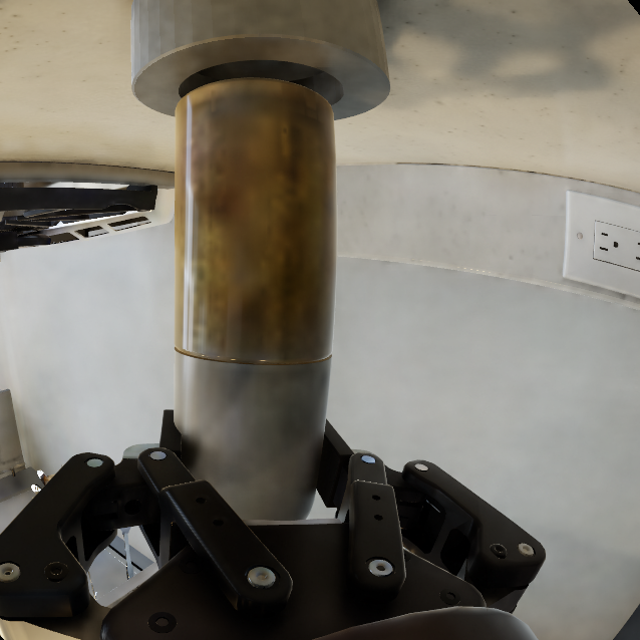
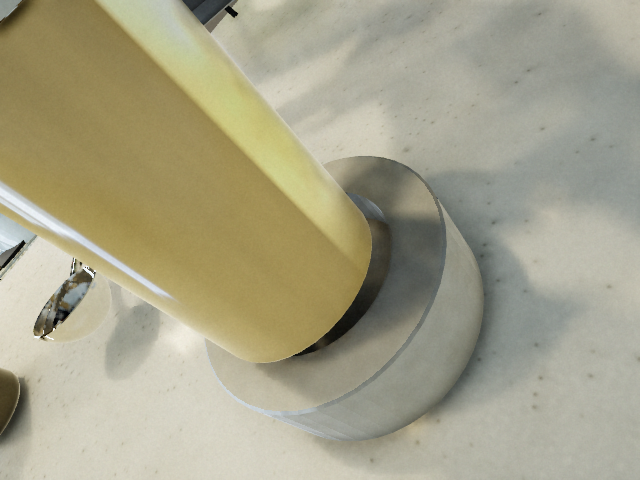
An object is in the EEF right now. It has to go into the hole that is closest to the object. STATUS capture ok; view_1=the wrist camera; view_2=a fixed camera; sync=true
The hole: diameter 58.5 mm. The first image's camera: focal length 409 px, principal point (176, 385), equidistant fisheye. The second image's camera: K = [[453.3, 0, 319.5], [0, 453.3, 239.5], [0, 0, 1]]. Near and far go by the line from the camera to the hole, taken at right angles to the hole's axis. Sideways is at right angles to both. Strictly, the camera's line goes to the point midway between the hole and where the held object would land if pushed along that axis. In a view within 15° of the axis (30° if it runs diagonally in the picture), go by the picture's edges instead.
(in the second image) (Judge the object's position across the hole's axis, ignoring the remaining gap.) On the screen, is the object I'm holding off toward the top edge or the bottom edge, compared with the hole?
bottom

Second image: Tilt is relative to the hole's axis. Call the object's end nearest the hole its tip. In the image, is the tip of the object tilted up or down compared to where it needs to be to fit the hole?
down

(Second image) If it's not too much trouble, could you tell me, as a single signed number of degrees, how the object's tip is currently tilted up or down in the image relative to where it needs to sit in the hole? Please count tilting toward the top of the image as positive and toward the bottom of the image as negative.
-2°

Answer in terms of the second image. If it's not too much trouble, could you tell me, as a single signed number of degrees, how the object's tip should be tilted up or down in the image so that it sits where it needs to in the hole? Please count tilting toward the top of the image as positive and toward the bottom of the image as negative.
+2°

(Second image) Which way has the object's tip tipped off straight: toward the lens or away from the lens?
Toward the lens, by 5°.

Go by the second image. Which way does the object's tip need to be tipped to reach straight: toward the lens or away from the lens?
Away from the lens, by 5°.

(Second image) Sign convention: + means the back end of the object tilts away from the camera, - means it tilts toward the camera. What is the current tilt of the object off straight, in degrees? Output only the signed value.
+5

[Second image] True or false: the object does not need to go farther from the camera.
False

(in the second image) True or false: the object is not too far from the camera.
True
